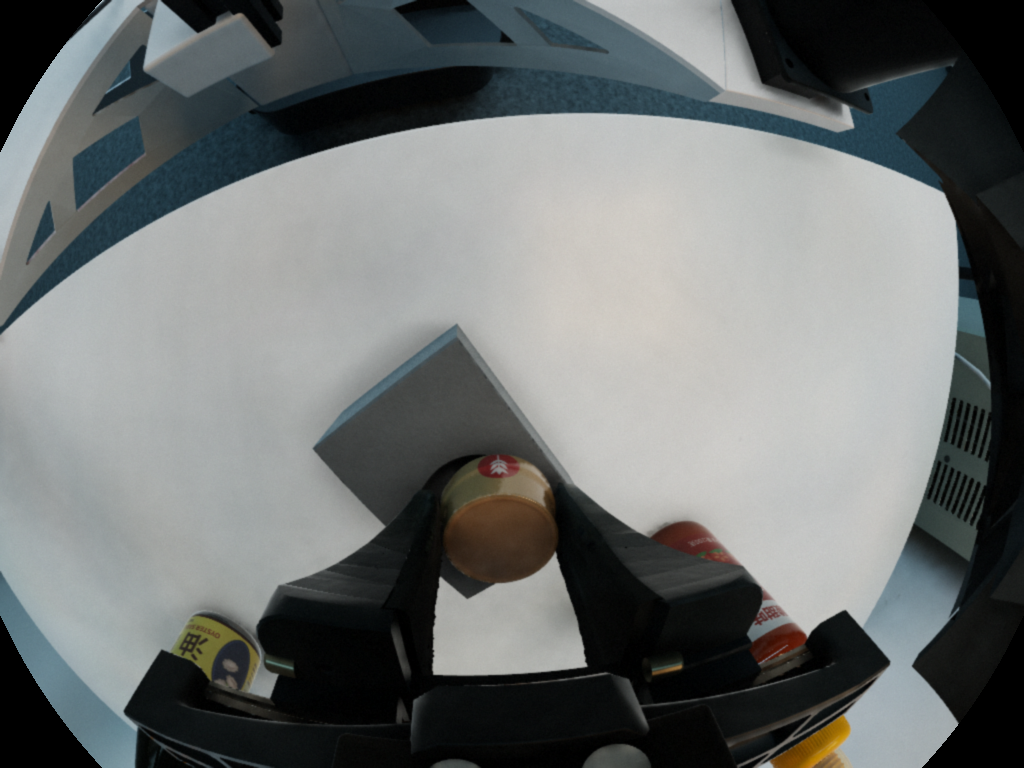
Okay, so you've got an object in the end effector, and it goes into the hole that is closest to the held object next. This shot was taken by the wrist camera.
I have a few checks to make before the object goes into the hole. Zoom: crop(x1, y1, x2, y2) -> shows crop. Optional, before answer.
crop(370, 300, 680, 610)
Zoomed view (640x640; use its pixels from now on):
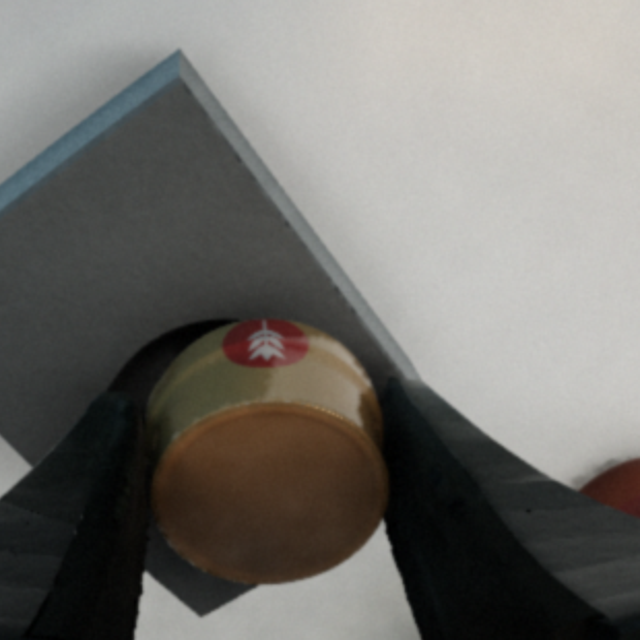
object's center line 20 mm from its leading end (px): (270, 495)
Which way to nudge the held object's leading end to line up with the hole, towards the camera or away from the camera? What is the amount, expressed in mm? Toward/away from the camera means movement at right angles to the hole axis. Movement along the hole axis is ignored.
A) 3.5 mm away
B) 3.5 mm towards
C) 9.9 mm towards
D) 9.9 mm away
A
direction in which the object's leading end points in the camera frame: [-0.08, -0.25, 0.96]
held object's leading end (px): (262, 418)
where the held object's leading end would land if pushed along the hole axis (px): (260, 407)
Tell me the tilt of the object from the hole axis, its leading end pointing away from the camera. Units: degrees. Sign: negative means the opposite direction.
1
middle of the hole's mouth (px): (221, 431)
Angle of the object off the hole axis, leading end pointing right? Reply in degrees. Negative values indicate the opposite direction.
3
